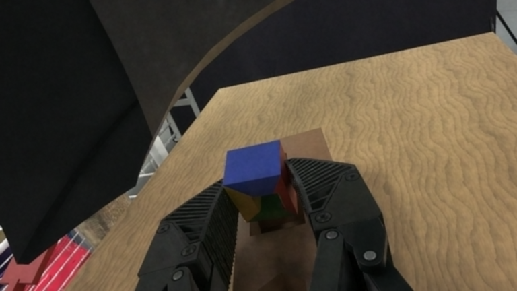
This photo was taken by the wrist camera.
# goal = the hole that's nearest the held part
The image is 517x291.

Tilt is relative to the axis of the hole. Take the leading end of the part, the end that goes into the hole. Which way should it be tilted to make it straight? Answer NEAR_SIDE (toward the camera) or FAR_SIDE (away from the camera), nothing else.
NEAR_SIDE

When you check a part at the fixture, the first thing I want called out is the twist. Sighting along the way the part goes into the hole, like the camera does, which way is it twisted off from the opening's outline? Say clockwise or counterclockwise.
clockwise

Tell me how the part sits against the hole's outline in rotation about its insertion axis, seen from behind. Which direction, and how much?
Clockwise, 6 degrees

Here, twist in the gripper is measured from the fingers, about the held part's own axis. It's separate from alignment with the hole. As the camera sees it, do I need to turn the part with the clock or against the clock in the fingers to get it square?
against

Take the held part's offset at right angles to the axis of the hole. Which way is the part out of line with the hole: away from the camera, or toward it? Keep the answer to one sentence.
It is out of line away from the camera.
